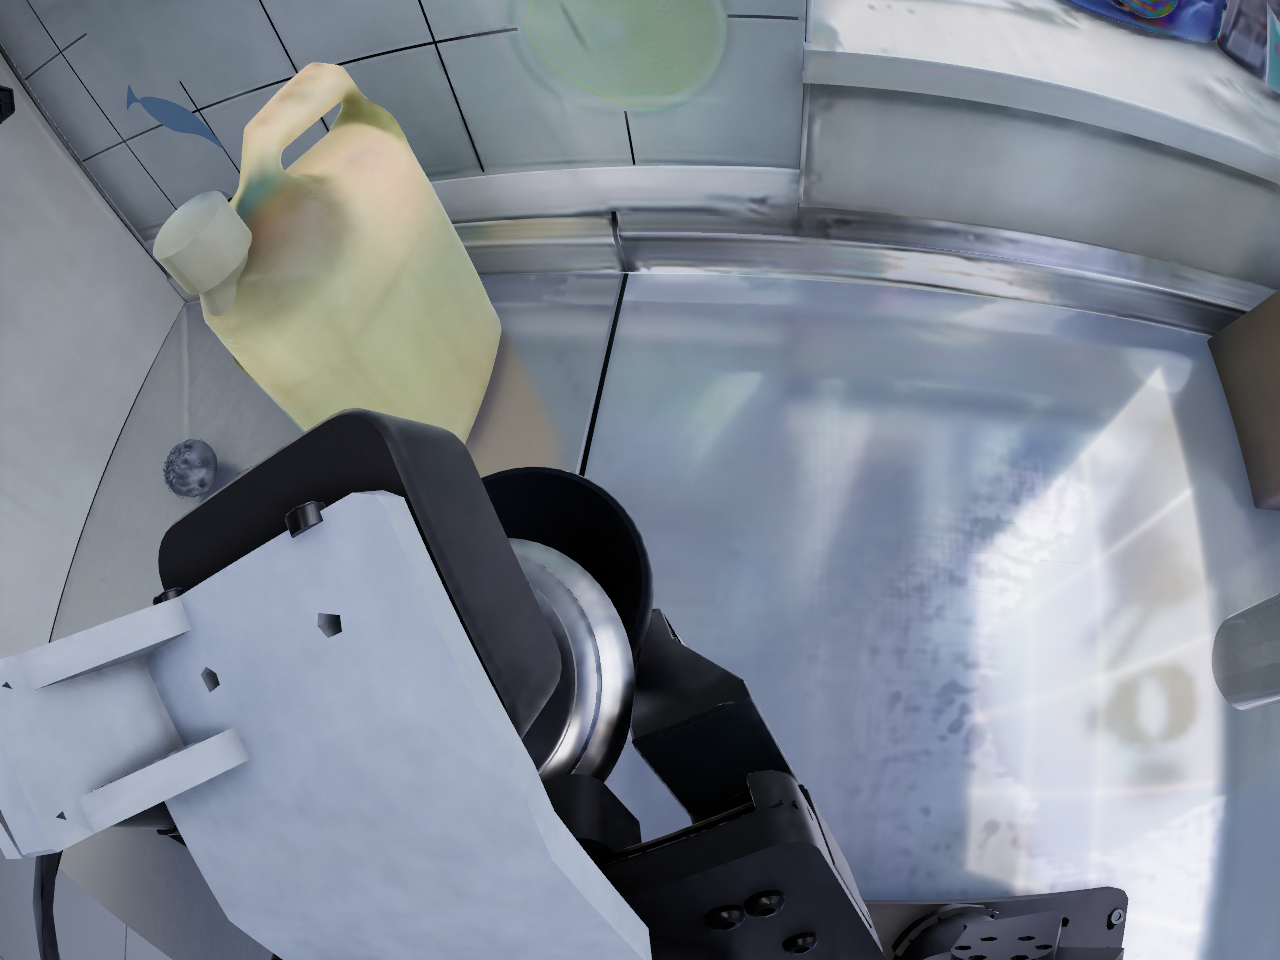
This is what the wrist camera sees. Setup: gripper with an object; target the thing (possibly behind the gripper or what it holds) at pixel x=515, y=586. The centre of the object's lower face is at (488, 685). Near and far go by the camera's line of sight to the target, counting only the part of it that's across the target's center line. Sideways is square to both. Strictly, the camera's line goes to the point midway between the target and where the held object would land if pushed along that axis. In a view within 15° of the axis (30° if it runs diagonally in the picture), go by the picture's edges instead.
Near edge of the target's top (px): (633, 652)
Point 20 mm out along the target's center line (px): (483, 558)
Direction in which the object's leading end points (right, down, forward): [0.28, 0.37, 0.89]
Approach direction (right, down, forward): [0.14, 0.43, 0.89]
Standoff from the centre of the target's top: 8.0 mm
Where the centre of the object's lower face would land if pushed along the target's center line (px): (502, 690)

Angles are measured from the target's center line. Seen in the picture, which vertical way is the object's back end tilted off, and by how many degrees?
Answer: Down, 7°

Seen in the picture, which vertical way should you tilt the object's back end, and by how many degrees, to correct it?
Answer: Up, 7°

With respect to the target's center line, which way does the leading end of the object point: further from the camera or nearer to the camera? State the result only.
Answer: Nearer
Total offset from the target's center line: 23.9 mm
